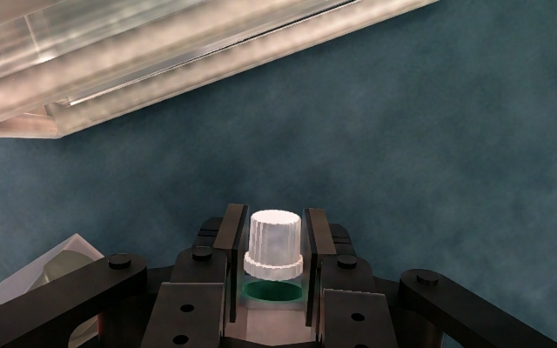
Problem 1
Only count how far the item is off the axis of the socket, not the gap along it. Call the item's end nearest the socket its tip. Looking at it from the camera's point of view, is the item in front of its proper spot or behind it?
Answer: front

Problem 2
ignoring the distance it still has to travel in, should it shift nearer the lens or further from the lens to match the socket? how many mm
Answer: further from the lens, 5.4 mm

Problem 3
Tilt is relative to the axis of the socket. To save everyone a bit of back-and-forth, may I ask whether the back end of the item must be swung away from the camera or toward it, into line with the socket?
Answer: Away
